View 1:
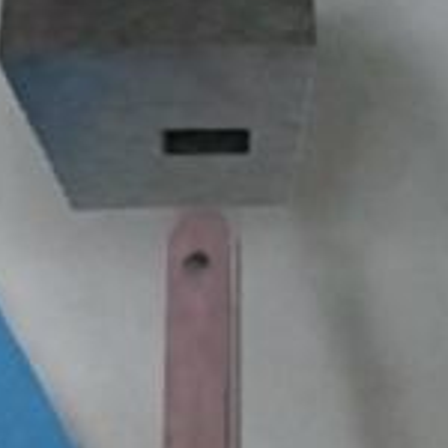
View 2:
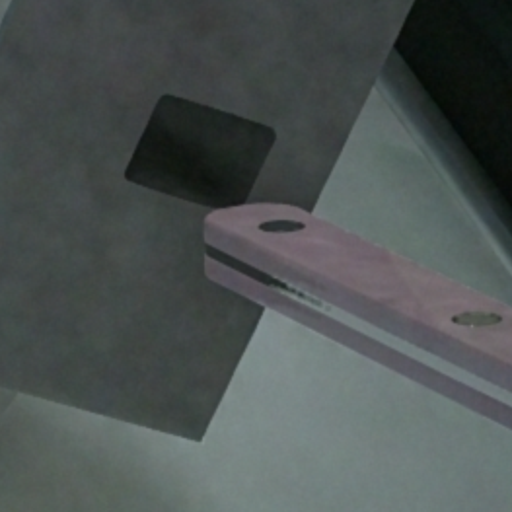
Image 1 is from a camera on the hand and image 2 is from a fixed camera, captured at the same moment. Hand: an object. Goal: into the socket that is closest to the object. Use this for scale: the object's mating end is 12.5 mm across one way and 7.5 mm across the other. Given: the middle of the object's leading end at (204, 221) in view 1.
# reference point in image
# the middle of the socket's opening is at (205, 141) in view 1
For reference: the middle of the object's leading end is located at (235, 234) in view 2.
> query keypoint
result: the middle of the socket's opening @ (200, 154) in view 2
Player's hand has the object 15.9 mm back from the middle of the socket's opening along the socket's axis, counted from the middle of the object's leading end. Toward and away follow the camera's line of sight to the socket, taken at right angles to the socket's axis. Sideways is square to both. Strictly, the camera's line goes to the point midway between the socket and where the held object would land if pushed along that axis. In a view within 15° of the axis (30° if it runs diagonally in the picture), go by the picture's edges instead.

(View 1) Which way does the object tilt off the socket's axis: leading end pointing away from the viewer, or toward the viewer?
Away
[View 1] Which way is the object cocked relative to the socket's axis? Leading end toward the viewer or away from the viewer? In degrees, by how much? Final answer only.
Away, 12 degrees
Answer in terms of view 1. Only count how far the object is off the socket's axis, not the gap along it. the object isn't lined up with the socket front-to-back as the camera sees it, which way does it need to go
forward, toward the camera
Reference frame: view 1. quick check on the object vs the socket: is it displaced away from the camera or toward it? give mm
away from the camera, 3.6 mm
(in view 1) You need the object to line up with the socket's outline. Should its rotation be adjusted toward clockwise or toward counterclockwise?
It should be adjusted toward clockwise.
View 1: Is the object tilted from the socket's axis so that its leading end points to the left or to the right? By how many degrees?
0 degrees
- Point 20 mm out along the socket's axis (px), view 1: (204, 234)
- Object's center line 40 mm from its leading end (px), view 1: (203, 409)
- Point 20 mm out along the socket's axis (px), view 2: (262, 222)
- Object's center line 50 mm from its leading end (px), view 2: (443, 336)
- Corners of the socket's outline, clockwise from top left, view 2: (162, 91), (280, 129), (238, 216), (120, 180)
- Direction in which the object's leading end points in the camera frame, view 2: [-0.48, -0.20, 0.85]
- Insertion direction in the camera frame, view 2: [-0.40, -0.39, 0.83]
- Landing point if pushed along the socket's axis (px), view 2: (187, 179)
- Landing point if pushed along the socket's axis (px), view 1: (204, 149)
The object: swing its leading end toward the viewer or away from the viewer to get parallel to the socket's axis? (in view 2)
Toward
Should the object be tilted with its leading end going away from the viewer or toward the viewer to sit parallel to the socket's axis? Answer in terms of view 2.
Toward
